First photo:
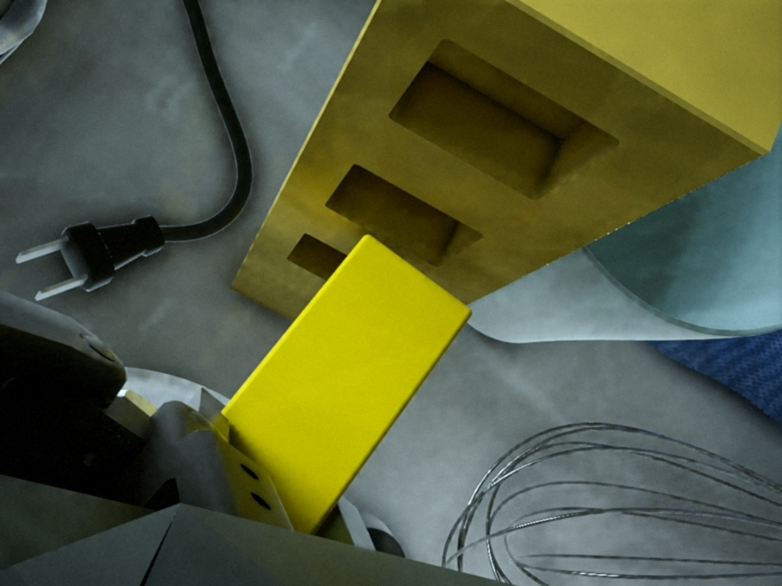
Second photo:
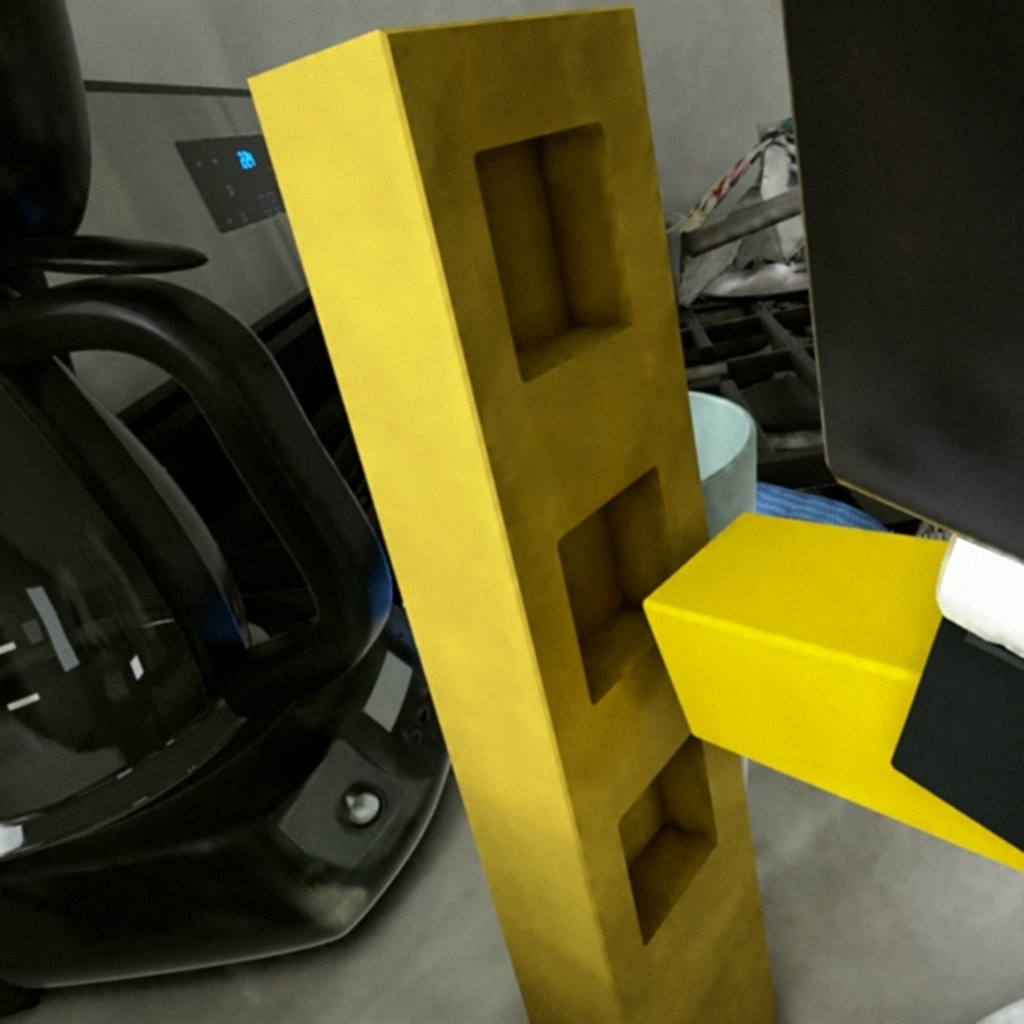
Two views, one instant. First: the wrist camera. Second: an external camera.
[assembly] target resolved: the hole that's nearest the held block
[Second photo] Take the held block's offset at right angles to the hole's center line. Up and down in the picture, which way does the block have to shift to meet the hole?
Up
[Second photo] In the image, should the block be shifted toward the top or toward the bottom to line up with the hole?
Toward the top
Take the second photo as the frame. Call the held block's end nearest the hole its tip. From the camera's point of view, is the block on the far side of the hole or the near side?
The far side
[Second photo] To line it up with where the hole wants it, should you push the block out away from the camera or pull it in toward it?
Pull in
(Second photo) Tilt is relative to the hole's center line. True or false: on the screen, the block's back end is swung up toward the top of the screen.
False
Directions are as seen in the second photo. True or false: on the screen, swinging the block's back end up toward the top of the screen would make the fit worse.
False
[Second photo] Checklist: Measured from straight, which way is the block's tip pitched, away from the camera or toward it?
The tip is pitched 12.3° away from the camera.
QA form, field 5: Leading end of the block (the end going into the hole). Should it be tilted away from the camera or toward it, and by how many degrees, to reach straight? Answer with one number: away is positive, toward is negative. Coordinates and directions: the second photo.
-12.3°
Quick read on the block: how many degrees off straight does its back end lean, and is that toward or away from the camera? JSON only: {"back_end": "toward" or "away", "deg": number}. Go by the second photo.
{"back_end": "toward", "deg": 12.3}
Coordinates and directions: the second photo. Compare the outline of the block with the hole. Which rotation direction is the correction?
Clockwise
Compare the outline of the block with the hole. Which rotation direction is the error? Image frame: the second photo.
Counterclockwise
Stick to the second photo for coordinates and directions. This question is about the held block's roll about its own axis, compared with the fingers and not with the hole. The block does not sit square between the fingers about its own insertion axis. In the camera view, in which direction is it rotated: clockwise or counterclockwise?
Counterclockwise
